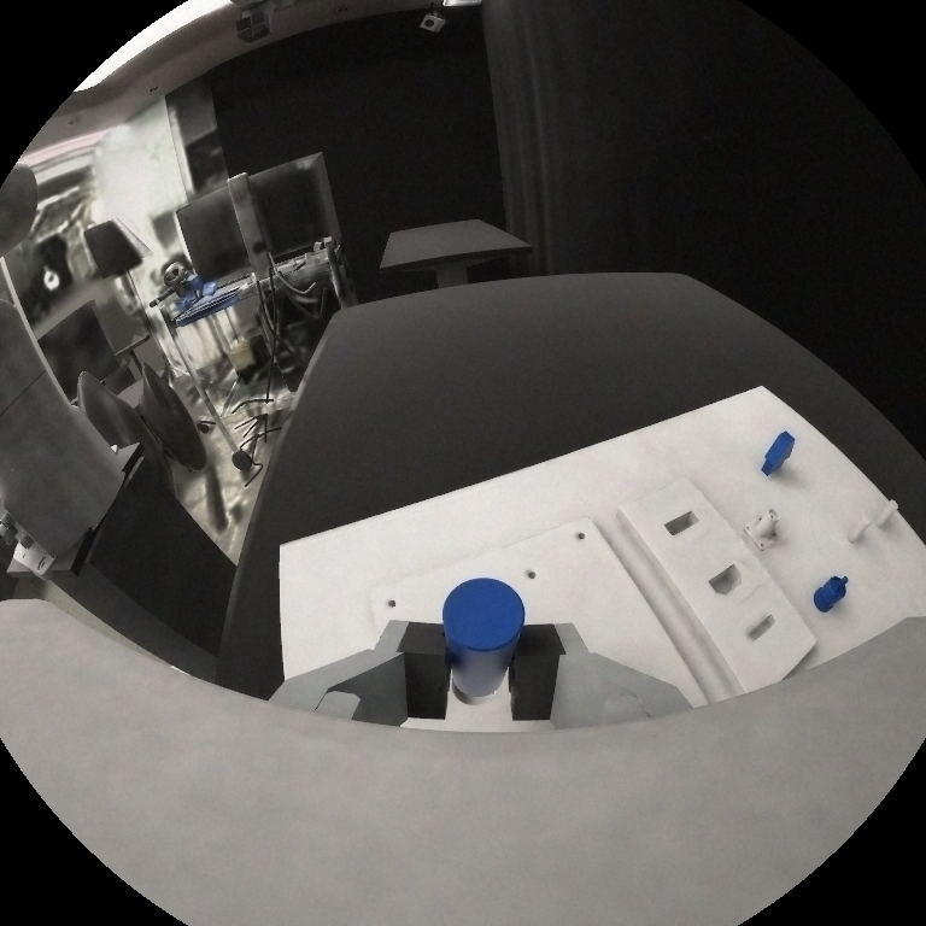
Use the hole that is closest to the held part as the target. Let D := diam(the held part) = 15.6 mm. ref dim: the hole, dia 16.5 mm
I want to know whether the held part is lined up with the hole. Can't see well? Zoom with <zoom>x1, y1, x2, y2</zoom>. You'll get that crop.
<zoom>390, 600, 570, 780</zoom>
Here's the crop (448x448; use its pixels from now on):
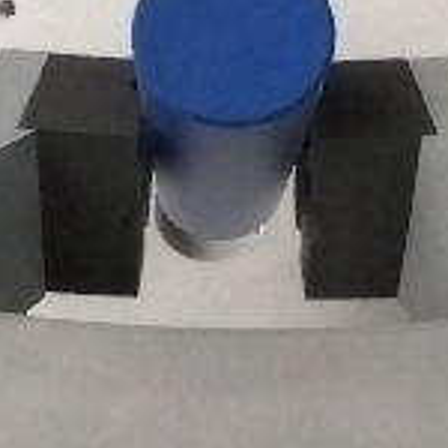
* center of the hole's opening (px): [210, 208]
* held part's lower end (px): [220, 181]
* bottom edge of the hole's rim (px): [211, 261]
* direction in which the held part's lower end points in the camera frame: [0.01, 0.72, 0.69]
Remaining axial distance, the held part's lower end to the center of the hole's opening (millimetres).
Can't tell exactly when looking along the axis: about 16 to 32 mm. A look from the side would help.
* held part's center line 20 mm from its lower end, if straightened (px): [203, 136]
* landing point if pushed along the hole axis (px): [235, 223]
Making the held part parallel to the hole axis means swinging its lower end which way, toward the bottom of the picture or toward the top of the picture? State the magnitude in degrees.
0°
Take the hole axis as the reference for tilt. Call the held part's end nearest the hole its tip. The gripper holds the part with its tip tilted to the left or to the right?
The tip is tilted to the left.
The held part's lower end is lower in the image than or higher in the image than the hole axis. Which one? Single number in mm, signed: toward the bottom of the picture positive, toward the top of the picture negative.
+2.5
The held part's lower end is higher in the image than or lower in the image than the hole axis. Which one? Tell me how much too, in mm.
2.5 mm lower
